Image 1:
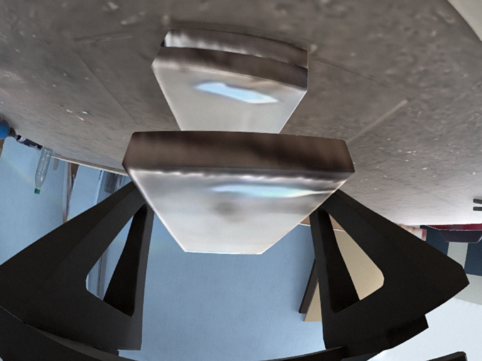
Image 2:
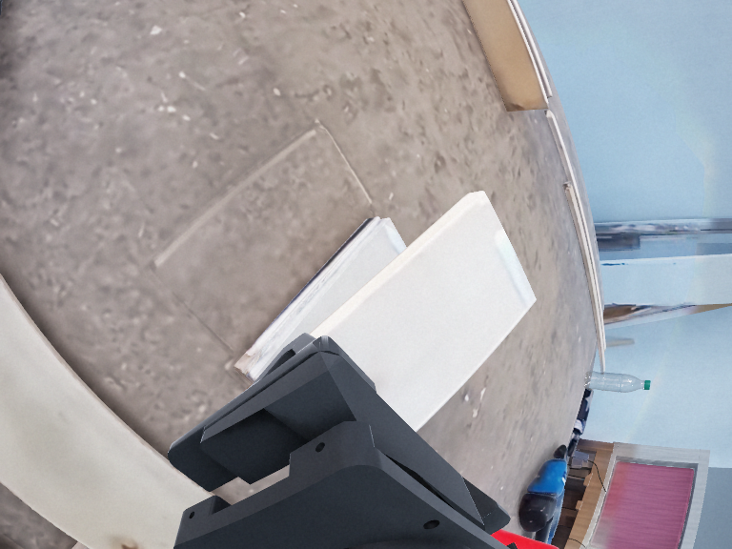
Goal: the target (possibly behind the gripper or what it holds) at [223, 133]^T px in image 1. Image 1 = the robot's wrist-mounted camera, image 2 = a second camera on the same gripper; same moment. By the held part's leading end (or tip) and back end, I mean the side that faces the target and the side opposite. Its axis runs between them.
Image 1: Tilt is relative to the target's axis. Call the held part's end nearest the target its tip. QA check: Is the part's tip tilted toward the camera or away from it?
The tip is tilted 21° away from the camera.

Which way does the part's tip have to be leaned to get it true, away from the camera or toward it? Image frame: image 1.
Toward

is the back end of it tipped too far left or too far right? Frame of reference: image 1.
right

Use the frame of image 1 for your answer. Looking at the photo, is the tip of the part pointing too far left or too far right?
It's pointing too far left.

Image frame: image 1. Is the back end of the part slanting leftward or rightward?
It slants rightward.

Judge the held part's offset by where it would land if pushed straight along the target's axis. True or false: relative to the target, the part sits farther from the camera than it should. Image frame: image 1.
False

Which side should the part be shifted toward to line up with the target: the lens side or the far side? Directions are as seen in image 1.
the far side

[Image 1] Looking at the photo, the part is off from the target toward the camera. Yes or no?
Yes

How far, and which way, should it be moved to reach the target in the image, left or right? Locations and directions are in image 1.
14.6 mm left

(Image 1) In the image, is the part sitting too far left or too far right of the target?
Right
